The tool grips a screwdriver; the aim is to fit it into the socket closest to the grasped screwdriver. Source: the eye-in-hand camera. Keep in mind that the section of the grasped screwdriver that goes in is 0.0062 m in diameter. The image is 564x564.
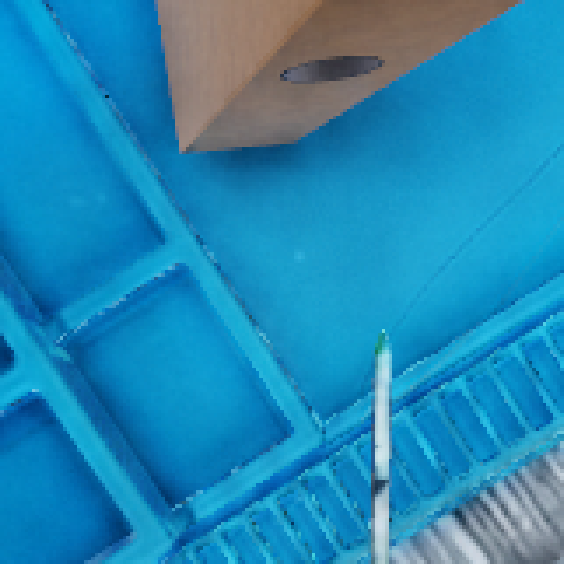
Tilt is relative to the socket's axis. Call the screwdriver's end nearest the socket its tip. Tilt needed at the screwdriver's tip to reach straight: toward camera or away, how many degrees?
Toward, 7°

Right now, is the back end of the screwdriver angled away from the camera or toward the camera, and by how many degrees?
Toward the camera, 7 degrees

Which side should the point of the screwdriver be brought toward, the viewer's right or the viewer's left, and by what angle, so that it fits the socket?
The viewer's left, 9°

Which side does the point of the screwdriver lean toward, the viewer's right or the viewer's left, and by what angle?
The viewer's right, 9°

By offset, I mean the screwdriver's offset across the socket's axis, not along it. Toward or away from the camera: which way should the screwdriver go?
Toward the camera
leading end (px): [383, 330]
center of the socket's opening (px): [332, 69]
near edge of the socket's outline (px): [330, 59]
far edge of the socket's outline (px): [334, 79]
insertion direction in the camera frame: [-0.14, -0.99, -0.07]
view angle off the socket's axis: 78 deg
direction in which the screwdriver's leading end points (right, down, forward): [0.02, -1.00, 0.04]
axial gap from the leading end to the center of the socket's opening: 33.7 mm
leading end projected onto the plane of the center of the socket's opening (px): [346, 74]
